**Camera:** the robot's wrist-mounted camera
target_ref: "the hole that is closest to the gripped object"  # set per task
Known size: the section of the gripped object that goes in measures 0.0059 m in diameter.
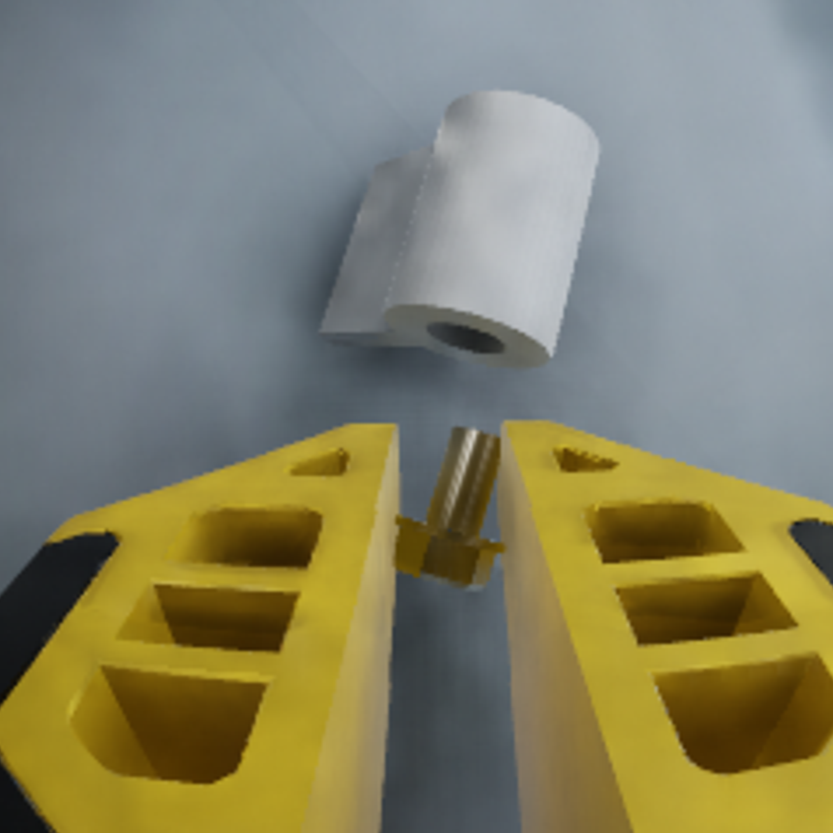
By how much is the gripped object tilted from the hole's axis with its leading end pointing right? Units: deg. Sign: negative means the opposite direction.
0
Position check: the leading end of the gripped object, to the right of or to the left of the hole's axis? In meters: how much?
0.0043 m right
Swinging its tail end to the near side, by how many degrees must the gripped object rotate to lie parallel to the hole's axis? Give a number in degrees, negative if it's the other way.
5
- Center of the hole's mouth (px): (466, 338)
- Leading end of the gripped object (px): (479, 433)
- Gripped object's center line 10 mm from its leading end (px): (454, 521)
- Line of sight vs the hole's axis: 74°
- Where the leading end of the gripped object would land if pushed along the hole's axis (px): (503, 344)
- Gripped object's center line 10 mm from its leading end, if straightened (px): (454, 521)
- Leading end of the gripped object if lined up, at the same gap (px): (440, 426)
